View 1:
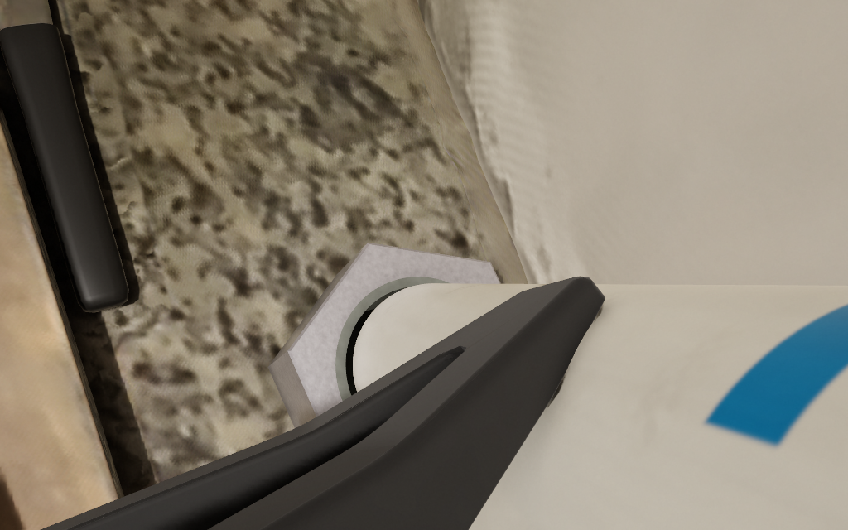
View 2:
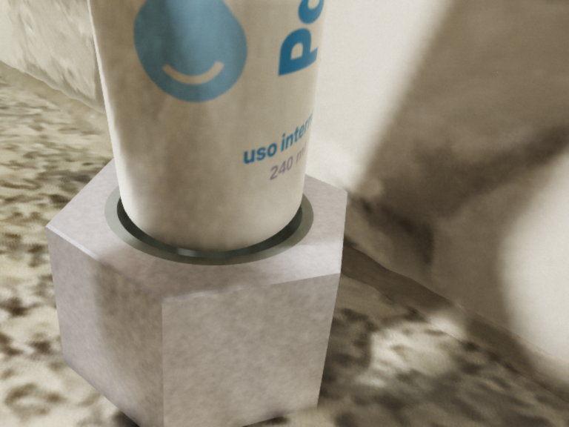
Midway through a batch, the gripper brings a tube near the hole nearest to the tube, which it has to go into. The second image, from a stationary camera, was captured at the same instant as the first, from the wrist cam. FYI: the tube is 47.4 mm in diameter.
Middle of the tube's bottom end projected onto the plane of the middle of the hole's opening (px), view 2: (212, 205)
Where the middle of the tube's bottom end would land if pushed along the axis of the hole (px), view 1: (425, 365)
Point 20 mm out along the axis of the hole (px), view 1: (448, 357)
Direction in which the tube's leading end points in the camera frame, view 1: [-0.20, 0.02, 0.98]
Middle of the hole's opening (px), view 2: (211, 205)
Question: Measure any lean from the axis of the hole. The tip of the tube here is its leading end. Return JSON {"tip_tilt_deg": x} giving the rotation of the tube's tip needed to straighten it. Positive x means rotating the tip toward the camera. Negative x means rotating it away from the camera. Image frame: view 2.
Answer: {"tip_tilt_deg": 14}
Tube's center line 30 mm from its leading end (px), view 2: (211, 85)
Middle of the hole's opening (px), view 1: (424, 365)
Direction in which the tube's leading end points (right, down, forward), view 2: [-0.08, 0.71, 0.70]
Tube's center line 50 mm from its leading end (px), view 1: (480, 388)
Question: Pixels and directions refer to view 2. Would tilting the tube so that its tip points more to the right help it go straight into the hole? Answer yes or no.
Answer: no
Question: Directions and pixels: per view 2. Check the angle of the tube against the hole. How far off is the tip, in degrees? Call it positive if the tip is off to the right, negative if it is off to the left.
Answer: +2°
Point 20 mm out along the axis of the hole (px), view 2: (214, 136)
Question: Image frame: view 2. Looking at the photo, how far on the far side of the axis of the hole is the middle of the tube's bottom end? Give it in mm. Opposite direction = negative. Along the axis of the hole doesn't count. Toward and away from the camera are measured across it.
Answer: -0.1
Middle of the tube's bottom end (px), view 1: (432, 363)
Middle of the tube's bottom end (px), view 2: (213, 184)
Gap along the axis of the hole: 6.5 mm
